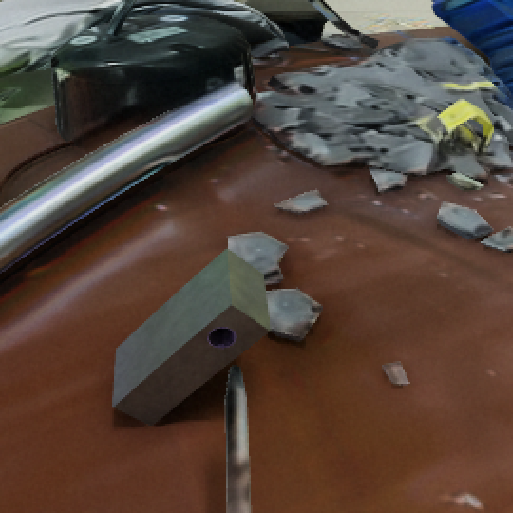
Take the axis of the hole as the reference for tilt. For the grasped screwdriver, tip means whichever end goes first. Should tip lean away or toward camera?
away
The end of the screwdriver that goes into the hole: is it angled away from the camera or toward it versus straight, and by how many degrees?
Toward the camera, 2°
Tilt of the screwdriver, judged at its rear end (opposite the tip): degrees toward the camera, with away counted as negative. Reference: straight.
-2°
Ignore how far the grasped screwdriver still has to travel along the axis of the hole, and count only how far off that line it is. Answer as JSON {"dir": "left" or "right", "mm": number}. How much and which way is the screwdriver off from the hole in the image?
{"dir": "right", "mm": 3.2}
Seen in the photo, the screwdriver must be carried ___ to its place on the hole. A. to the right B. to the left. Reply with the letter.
B
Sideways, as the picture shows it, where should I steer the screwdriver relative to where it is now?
Further left
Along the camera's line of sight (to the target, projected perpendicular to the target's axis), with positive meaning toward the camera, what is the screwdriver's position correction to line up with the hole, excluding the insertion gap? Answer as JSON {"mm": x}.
{"mm": -2.9}
